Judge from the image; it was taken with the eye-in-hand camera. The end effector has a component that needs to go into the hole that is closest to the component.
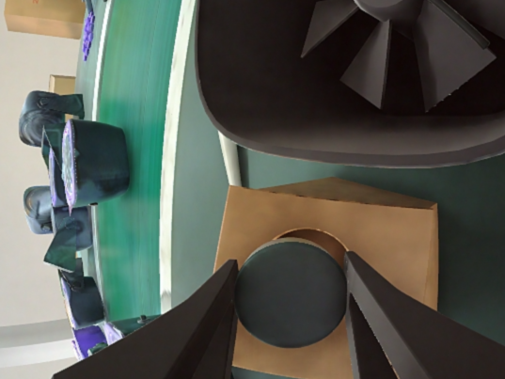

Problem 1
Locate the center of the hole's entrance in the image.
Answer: [305, 277]
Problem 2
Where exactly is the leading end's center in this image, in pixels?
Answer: [290, 287]
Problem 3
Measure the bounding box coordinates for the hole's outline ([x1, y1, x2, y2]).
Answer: [254, 227, 356, 325]
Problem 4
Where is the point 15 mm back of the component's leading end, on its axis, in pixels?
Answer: [291, 298]
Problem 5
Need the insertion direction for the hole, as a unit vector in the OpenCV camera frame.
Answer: [0.10, 0.37, 0.92]
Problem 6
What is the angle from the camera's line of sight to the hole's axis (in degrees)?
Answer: 6°
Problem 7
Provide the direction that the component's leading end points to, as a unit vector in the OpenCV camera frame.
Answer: [0.01, 0.25, 0.97]
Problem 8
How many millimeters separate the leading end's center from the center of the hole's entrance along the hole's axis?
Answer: Unclear from nearly end-on: roughly 0 to 14 mm. A look from the side would help.
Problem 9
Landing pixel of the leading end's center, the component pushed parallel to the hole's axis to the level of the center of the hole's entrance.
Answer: [291, 284]
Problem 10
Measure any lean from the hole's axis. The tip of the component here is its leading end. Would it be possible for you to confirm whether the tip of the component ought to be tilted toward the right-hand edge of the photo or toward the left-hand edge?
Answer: It ought to be tilted toward the right-hand edge.
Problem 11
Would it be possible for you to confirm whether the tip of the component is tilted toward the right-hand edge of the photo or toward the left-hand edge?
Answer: It is tilted toward the left-hand edge.
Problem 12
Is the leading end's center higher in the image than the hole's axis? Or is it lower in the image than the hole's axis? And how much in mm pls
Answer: lower, 2.9 mm
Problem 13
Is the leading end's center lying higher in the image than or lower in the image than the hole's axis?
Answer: lower
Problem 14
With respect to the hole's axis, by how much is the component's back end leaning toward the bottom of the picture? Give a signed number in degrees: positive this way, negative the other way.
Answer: 7
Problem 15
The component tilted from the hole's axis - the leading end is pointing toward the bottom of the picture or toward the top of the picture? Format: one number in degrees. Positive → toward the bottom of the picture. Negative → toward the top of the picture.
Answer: -7
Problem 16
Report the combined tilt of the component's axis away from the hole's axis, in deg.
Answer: 9°
